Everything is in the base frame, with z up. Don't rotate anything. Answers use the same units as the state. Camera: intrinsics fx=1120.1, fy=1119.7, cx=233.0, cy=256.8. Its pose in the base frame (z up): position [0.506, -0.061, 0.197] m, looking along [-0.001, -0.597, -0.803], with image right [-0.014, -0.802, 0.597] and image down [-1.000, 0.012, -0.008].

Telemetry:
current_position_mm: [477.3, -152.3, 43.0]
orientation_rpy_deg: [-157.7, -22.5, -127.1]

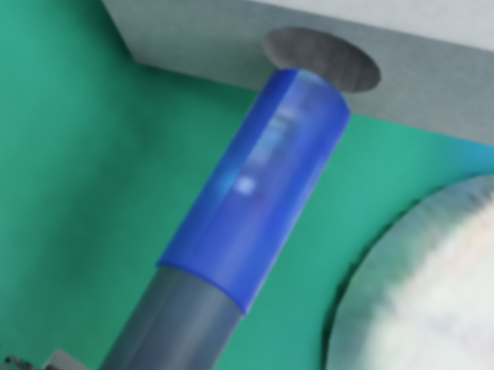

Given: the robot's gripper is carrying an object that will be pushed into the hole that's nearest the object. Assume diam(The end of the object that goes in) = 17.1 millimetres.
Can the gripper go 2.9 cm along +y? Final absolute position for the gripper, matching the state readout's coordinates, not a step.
[477.3, -123.3, 43.0]
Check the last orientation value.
[-157.7, -22.5, -127.1]
